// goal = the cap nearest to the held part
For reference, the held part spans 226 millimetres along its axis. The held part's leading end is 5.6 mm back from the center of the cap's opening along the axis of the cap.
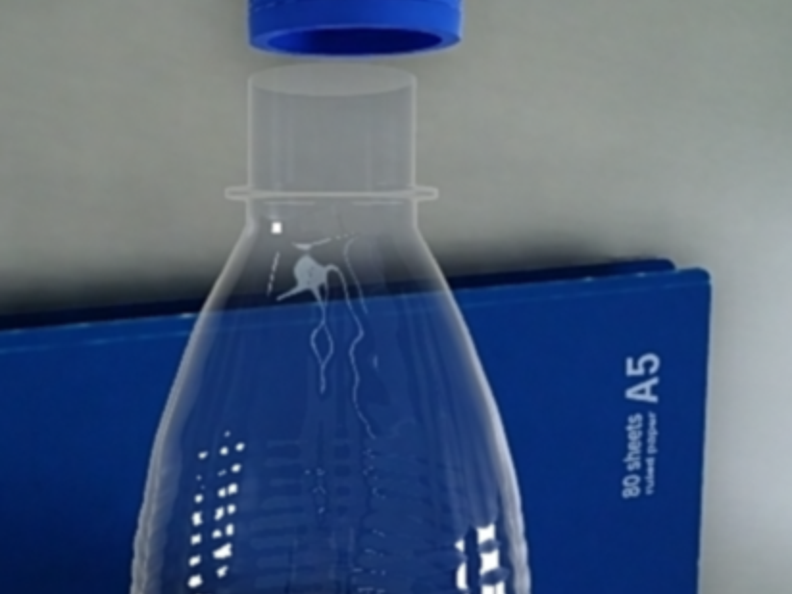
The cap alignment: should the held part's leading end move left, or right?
Right
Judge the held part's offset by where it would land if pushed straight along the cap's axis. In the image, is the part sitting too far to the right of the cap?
No
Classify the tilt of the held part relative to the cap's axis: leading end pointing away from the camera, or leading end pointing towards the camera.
Away
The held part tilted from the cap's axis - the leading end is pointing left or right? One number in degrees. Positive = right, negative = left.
0
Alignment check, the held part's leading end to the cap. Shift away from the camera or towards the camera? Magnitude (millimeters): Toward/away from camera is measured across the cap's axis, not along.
0 mm
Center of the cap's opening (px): (354, 42)
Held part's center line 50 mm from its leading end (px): (330, 409)
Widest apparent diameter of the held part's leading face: 167 px
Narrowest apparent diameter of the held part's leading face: 33 px
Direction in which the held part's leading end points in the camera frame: [0.00, -1.00, -0.06]
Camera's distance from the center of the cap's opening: 12.7 cm
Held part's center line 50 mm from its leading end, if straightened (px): (331, 402)
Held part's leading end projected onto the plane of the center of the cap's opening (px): (331, 42)
